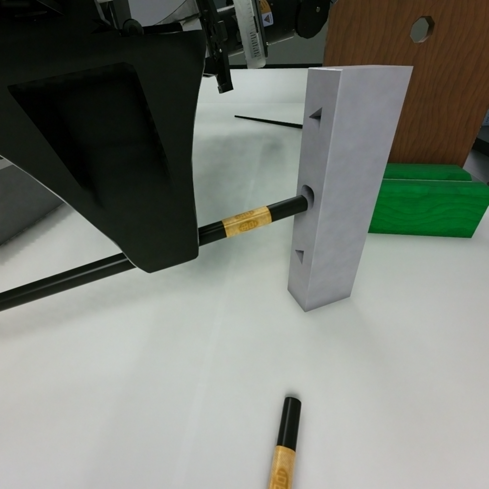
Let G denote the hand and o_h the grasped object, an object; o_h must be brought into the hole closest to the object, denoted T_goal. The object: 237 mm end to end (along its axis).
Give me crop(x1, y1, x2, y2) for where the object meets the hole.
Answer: crop(240, 140, 340, 240)
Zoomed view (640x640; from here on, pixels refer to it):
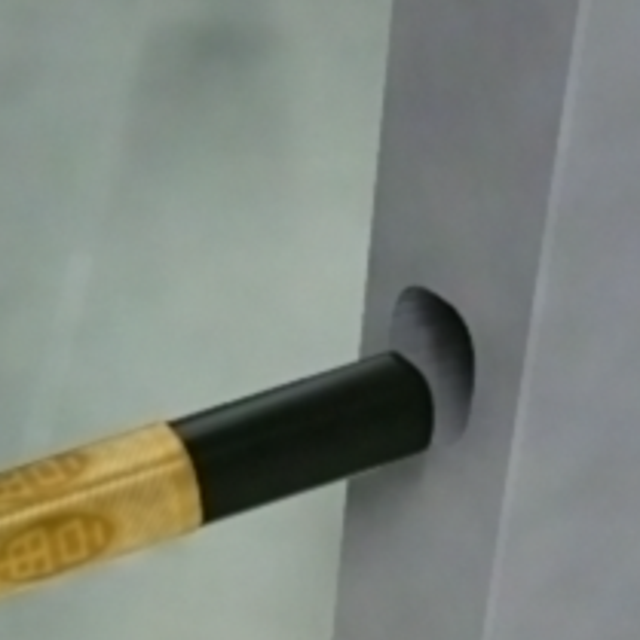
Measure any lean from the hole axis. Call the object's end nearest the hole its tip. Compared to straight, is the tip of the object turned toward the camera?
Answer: Yes
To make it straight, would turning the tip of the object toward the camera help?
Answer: No
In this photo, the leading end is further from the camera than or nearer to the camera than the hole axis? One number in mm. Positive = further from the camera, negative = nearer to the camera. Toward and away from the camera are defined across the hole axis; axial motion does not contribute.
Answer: -0.4
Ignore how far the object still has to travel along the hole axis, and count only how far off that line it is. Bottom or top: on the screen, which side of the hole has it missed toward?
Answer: bottom
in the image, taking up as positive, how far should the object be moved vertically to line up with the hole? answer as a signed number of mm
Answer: +2.0 mm
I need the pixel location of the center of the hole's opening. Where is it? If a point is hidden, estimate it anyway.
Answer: [429, 366]
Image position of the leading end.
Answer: [416, 398]
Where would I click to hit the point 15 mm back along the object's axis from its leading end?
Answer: [210, 465]
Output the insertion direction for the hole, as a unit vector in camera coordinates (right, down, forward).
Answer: [0.93, -0.23, 0.30]
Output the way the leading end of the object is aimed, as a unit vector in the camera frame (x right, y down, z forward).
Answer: [0.94, -0.32, 0.15]
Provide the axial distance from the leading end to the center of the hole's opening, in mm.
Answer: 1.7
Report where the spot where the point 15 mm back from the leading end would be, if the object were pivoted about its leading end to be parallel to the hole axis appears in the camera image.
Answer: [217, 440]
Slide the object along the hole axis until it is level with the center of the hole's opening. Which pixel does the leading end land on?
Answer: [438, 394]
